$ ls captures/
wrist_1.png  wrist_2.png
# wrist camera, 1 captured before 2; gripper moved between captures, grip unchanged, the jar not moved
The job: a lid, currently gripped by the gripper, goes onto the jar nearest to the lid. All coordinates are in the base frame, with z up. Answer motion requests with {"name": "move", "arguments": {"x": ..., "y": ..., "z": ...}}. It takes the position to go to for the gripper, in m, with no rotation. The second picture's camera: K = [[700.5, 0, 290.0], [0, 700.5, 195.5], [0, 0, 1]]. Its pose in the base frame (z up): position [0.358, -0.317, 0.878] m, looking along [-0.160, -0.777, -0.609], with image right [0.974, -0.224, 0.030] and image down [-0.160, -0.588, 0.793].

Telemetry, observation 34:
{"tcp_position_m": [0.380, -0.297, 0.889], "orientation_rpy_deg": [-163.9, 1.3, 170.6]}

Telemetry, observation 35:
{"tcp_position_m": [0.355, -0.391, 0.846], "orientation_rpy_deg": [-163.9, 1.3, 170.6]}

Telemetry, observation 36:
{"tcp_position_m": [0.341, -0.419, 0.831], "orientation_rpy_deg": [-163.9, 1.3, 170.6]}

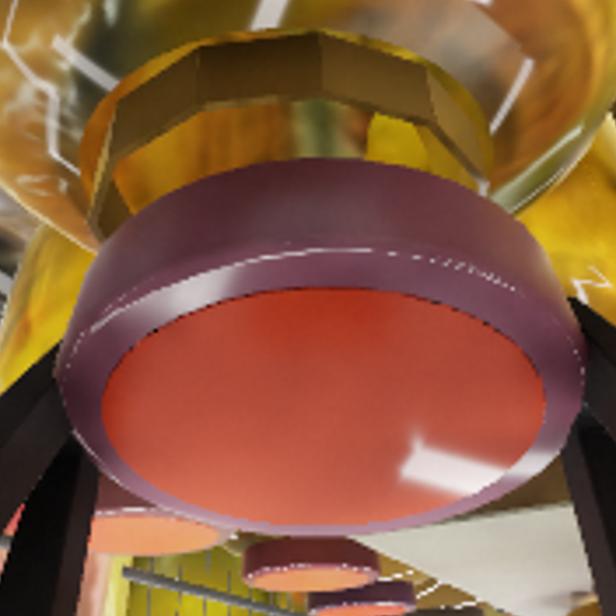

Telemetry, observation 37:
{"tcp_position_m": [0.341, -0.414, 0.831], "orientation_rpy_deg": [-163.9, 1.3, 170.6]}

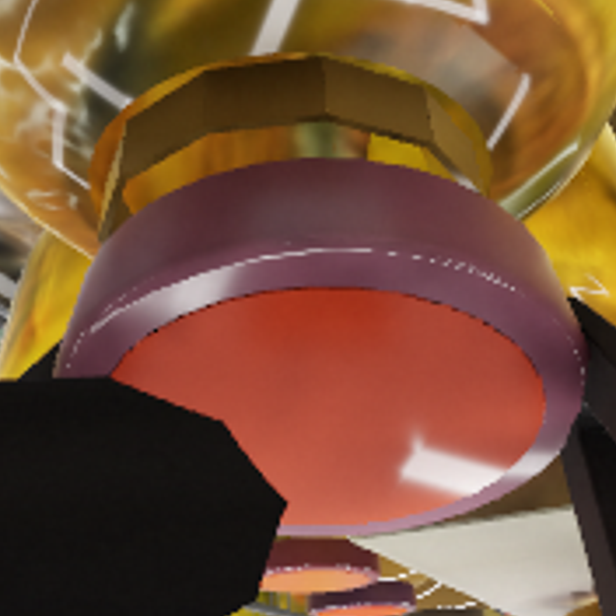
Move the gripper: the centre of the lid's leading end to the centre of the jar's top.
{"name": "move", "arguments": {"x": 0.339, "y": -0.410, "z": 0.816}}
